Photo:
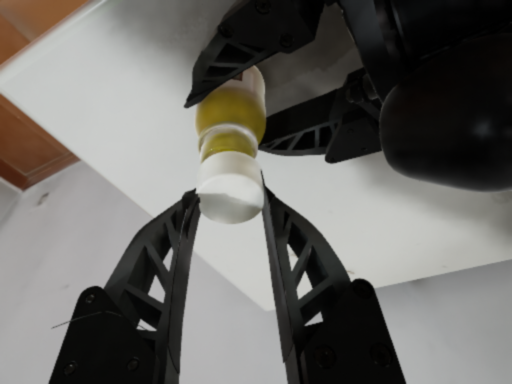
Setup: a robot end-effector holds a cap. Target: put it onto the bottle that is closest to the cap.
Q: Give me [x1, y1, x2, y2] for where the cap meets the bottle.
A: [170, 110, 300, 240]
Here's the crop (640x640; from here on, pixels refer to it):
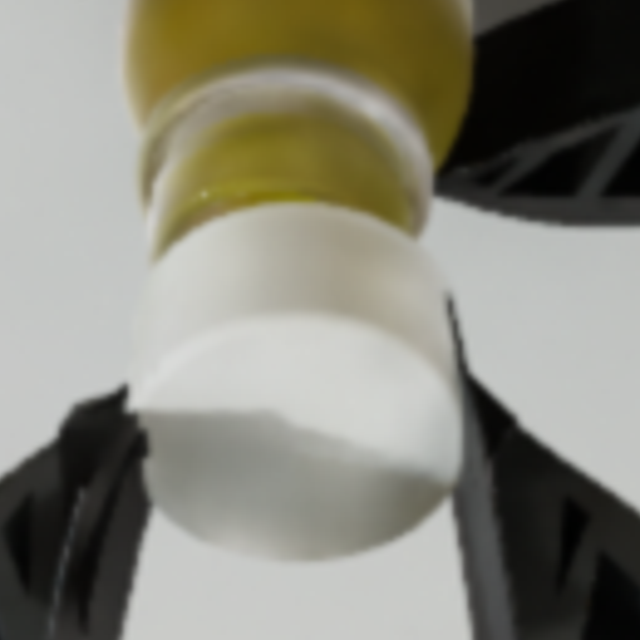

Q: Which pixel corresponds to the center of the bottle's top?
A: (282, 285)

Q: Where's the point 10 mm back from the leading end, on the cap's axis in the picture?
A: (299, 402)

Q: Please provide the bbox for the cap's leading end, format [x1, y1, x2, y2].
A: [135, 199, 460, 448]

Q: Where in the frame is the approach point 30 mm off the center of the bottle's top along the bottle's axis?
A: (261, 514)

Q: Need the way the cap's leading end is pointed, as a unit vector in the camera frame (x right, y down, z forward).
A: [-0.06, -0.68, 0.73]

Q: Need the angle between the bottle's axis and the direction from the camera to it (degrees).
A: 43

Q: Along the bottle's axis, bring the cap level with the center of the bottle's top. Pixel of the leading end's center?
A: (304, 265)

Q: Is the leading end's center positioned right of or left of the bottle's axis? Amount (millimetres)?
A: 2.1 mm right

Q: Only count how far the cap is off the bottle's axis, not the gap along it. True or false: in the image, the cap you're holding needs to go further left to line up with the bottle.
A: True

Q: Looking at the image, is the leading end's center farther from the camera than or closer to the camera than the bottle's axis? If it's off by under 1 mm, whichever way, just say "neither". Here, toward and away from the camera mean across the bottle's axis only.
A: Closer

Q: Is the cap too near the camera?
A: Yes

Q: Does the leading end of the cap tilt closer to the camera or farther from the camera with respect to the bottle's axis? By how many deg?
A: 5° farther

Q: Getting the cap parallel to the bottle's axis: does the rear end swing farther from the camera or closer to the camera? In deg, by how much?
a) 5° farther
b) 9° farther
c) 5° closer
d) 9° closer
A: a

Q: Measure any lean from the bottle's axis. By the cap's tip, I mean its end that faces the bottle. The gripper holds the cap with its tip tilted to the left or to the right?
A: The tip is tilted to the left.

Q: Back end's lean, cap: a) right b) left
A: a

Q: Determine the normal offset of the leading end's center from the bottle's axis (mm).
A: 3.7
